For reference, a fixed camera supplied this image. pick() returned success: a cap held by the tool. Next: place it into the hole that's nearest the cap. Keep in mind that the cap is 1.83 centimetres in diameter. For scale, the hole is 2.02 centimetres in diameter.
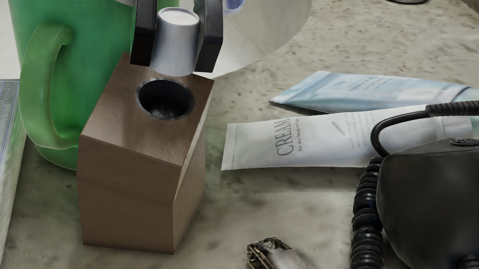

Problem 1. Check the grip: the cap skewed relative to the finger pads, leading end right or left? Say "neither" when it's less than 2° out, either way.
neither
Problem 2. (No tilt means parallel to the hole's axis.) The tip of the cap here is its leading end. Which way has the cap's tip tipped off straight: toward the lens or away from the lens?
Toward the lens, by 15°.
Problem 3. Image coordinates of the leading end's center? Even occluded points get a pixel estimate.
[170, 64]
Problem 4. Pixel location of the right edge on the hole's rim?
[191, 103]
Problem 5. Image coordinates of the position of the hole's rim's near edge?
[161, 117]
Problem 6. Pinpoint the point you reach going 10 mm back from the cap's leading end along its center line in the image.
[174, 40]
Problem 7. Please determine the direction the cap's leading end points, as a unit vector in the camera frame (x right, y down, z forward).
[-0.19, 0.82, 0.54]
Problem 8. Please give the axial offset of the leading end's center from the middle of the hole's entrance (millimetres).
18.1
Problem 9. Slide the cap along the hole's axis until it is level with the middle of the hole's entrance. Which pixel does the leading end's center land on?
[164, 98]
